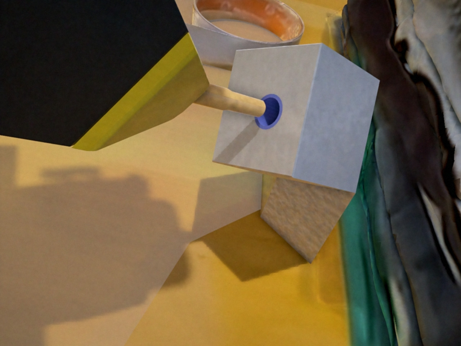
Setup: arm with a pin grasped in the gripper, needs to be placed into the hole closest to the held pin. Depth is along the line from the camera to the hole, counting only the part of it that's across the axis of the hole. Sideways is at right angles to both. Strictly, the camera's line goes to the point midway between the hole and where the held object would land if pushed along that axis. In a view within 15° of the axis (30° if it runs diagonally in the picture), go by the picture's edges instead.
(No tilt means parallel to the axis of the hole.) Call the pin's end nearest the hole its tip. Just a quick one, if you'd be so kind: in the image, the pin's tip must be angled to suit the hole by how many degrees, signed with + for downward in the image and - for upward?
+6°
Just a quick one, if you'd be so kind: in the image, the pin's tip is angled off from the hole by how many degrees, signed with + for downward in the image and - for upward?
-6°
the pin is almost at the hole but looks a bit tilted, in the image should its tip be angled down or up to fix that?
its tip should be angled down.
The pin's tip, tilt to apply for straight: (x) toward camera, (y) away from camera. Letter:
y
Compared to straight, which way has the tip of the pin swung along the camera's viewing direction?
Toward the camera
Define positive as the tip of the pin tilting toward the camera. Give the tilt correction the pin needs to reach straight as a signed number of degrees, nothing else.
-12
